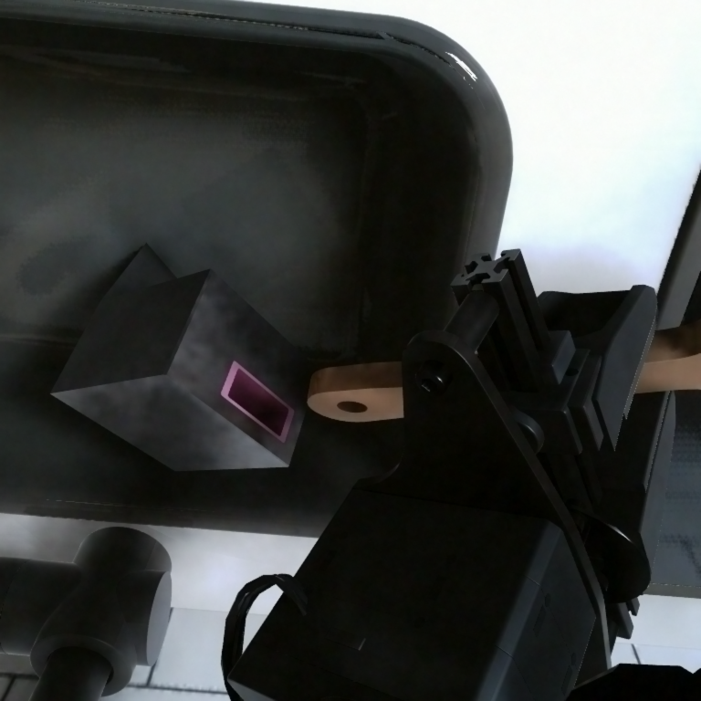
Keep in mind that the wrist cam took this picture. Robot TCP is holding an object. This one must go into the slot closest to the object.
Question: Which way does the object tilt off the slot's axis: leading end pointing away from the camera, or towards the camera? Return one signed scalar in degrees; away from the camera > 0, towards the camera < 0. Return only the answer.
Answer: -3.9

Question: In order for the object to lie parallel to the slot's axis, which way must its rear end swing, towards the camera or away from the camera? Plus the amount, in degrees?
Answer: towards, 3.9 degrees

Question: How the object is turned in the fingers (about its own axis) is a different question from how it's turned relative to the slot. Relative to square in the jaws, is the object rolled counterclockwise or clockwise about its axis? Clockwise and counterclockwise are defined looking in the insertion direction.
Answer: counterclockwise

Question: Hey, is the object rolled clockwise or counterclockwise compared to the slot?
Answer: counterclockwise

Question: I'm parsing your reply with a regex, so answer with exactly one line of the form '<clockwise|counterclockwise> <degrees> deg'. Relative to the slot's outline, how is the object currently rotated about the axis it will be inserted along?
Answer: counterclockwise 7.8 deg

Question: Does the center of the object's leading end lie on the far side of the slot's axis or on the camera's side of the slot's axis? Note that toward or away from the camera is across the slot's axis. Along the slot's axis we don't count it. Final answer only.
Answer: far side

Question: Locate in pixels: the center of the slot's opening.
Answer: (259, 403)

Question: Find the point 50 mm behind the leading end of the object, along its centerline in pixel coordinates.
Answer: (473, 381)

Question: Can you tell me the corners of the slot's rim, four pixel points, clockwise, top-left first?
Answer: (238, 367), (289, 409), (280, 436), (227, 396)

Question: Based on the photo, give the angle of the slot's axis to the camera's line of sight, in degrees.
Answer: 46.5 degrees

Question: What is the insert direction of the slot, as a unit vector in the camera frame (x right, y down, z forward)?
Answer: [-0.81, 0.13, 0.58]

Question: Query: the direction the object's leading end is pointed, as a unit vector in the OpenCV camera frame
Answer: [-0.84, 0.13, 0.52]

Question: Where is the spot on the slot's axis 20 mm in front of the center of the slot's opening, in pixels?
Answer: (313, 397)

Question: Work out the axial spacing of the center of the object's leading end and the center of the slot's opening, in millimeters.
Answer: 9.7 mm

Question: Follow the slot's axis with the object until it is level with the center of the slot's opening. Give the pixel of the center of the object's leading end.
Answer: (291, 401)

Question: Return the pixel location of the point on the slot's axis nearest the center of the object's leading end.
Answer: (284, 400)

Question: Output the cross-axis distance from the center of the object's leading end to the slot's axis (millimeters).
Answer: 13.8 mm
